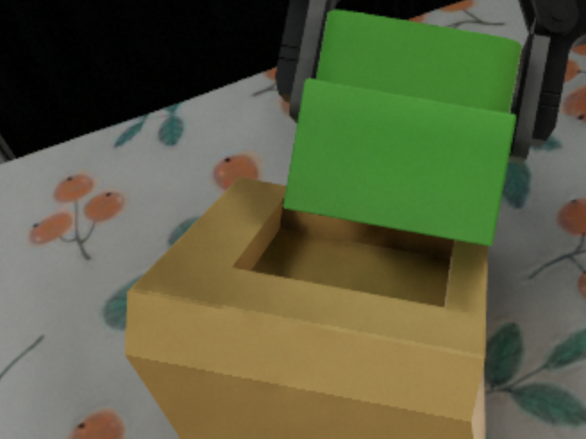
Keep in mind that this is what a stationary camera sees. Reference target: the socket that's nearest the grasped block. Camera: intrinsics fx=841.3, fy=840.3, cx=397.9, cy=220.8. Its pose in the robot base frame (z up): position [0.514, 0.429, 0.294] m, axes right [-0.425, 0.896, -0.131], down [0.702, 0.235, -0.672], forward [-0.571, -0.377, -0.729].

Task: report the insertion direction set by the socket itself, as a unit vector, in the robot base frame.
[0.51, -0.05, -0.86]
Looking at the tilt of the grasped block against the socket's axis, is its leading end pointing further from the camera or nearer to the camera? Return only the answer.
Nearer
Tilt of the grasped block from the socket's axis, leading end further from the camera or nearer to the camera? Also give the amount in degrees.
Nearer, 18 degrees
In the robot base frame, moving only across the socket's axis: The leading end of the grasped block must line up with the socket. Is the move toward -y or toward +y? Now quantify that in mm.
-y, 13 mm
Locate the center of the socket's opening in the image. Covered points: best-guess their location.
[355, 246]
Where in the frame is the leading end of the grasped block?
[394, 223]
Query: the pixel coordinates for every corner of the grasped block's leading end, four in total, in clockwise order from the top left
[281, 208], [316, 205], [484, 236], [492, 246]
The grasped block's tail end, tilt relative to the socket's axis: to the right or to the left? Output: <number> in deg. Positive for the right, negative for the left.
+1
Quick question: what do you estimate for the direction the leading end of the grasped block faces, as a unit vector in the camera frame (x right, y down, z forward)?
[-0.18, 0.98, 0.04]
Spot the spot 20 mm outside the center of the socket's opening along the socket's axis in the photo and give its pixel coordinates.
[363, 191]
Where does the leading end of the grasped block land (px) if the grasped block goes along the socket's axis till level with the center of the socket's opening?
[388, 258]
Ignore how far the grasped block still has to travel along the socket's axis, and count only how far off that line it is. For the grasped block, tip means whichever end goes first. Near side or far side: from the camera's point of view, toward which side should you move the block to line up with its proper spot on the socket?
Far side
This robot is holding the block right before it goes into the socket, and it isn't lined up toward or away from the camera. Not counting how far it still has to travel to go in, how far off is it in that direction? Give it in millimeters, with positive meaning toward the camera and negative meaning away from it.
+6 mm
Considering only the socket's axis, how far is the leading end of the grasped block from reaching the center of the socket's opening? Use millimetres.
13 mm
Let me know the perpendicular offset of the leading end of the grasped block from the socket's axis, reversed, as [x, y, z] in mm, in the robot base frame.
[-0.9, -12.8, 0.3]
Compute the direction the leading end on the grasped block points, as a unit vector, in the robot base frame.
[0.74, 0.06, -0.67]
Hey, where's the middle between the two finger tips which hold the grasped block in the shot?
[409, 134]
